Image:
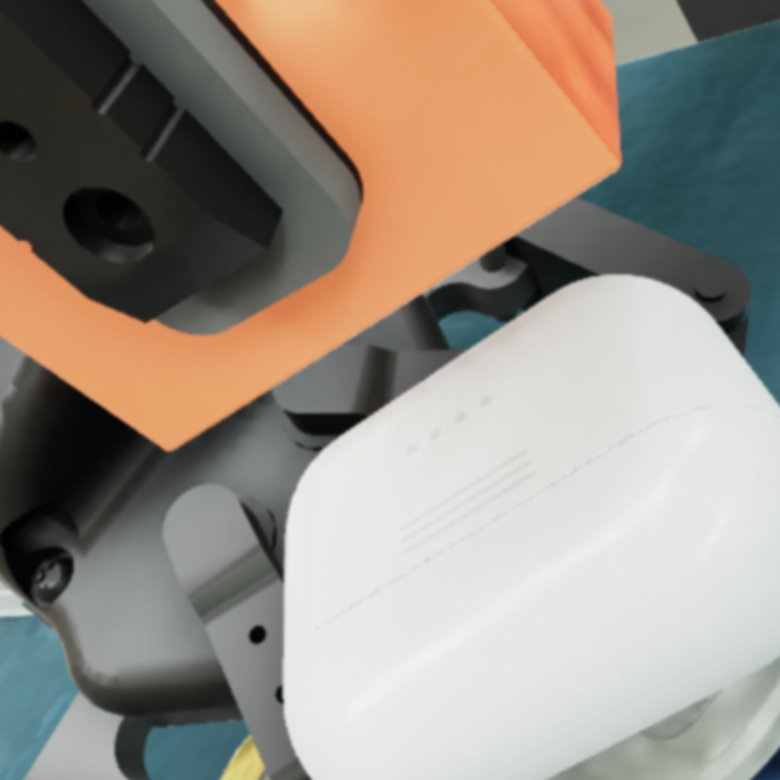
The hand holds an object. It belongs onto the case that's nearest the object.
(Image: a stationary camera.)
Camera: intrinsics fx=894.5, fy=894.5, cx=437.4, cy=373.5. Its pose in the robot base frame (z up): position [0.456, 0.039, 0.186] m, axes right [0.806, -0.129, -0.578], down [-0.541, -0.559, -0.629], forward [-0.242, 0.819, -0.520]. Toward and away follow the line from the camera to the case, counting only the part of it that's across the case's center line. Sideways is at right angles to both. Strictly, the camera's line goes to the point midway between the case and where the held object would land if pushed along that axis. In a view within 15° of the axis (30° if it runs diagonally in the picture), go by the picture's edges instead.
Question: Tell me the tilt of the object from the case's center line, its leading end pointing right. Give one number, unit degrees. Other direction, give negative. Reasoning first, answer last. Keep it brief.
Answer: Leading end at (379, 249)
10 mm back along its center line: (313, 185)
If it were straight, that would be at (319, 181)
The difference has a component of 8.0 px left
At about 9.69 px/mm, that's 8.0 / 9.69 = 0.8 mm
Its upper end leans asin(0.8 / 10) = 5° that way, so its leading end points right
Answer: 5

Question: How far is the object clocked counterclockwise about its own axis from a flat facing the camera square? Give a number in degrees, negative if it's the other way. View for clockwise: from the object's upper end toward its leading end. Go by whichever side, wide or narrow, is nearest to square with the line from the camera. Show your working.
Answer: Across its leading end, its midline runs from (207, 367) to (619, 83)
Square to the camera, that would run from (189, 451) to (576, 39)
So it's rolled about 32° clockwise
Answer: -32

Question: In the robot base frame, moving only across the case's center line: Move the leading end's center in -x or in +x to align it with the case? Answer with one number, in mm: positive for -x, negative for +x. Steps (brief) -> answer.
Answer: Move right ≈ -8.9 mm, along [0.96, 0.28, 0.00]
Move away from the camera ≈ -24.0 mm, along [-0.28, 0.96, 0.00]
x: -8.9 × 0.96 + -24.0 × -0.28 = -1.8 mm
Answer: 1.8

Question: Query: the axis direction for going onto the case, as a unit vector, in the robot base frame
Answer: [0.00, 0.00, -1.00]

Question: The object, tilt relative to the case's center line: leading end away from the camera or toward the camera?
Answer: toward

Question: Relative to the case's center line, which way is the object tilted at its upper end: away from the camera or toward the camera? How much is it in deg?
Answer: away, 3°

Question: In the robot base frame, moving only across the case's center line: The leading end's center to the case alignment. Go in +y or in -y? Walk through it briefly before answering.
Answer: Move right ≈ -8.9 mm, along [0.96, 0.28, 0.00]
Move away from the camera ≈ -24.0 mm, along [-0.28, 0.96, 0.00]
y: -8.9 × 0.28 + -24.0 × 0.96 = -25.5 mm
Answer: -y

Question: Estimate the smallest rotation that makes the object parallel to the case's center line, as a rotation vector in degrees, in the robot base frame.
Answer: [2, 6, 0]

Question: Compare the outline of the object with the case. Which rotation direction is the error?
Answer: Clockwise

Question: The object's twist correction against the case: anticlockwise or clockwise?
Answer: The twist correction is anticlockwise.

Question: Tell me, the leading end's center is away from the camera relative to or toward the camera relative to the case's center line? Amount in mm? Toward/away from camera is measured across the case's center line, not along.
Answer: away, 24.0 mm

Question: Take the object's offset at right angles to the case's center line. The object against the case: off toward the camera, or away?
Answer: away

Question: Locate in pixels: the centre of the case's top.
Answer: (457, 465)

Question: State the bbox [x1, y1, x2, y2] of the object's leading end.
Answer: [168, 18, 625, 455]

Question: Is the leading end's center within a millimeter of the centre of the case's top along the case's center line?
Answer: no

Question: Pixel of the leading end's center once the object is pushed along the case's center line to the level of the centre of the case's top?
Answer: (436, 314)

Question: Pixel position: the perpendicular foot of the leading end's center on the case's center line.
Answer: (386, 393)
